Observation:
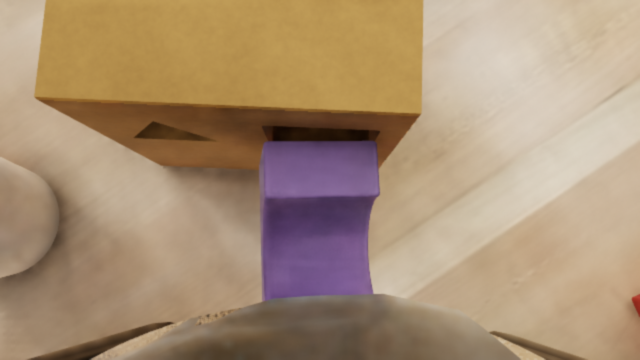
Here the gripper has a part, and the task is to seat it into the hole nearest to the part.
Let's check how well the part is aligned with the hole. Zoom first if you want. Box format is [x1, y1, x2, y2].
[180, 60, 450, 330]
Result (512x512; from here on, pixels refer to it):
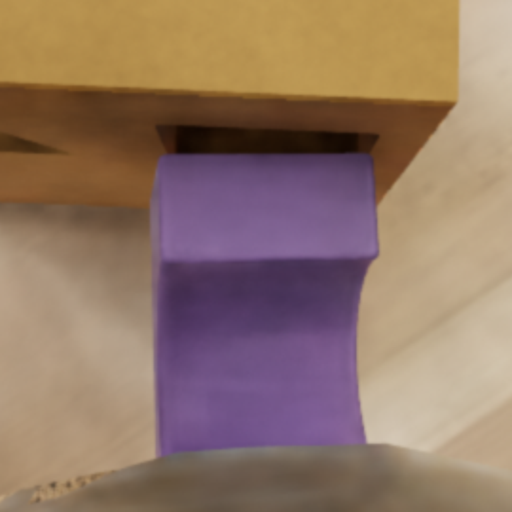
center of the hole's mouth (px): (266, 153)
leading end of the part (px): (252, 176)
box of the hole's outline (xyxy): [153, 124, 380, 177]
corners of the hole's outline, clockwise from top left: (153, 124), (380, 133), (357, 177), (174, 169)
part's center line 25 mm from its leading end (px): (257, 307)
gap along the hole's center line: 5.0 mm
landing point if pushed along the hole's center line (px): (253, 150)
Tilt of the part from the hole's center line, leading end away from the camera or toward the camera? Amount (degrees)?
away, 2 degrees
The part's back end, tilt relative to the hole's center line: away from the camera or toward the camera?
toward
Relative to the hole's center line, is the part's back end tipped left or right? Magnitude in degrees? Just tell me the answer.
right, 5 degrees
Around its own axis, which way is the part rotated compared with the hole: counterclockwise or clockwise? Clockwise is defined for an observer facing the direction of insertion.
clockwise
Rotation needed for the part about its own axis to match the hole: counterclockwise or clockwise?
counterclockwise
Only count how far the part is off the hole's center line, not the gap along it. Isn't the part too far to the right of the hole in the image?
No
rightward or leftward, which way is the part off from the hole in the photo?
leftward
